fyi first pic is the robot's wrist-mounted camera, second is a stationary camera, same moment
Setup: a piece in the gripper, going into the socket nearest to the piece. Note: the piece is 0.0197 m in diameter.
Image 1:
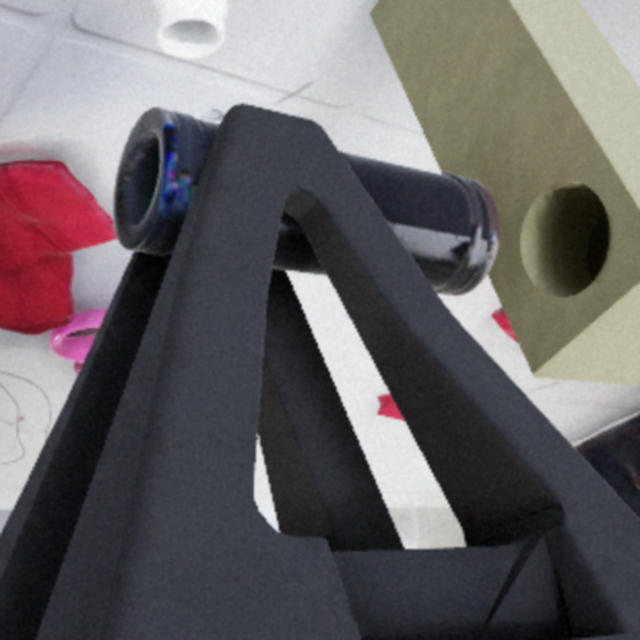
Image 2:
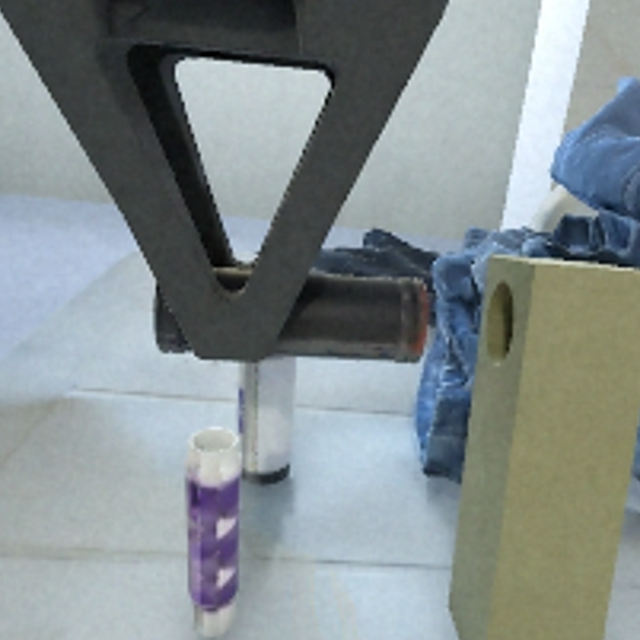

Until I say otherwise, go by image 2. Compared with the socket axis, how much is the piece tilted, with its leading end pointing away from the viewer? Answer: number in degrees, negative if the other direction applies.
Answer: 1
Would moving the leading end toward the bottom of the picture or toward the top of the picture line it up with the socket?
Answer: Up
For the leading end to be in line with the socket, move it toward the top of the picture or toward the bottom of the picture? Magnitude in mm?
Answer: 1.0 mm up
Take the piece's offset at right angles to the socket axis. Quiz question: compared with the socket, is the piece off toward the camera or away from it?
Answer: Toward it
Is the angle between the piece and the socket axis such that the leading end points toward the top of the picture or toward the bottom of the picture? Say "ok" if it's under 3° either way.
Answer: ok
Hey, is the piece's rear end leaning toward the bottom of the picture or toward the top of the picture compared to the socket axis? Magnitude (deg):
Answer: 1° down
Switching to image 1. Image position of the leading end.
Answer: (460, 236)
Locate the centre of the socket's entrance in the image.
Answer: (562, 238)
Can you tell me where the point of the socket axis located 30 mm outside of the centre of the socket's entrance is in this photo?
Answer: (433, 212)
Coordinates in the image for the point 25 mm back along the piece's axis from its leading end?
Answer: (335, 213)
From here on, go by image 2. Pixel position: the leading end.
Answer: (419, 321)
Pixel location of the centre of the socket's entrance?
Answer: (499, 323)
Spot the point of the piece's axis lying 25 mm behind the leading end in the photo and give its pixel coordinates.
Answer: (310, 316)
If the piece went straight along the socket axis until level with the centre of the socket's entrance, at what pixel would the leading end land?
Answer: (505, 328)
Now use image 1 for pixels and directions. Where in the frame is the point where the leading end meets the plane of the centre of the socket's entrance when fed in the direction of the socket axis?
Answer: (545, 252)
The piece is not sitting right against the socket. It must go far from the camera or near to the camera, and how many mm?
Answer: Near to the camera, by 3.4 mm.
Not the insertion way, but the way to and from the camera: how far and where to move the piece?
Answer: 3.4 mm closer to the camera
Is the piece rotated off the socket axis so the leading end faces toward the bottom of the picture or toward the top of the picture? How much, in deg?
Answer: 0°
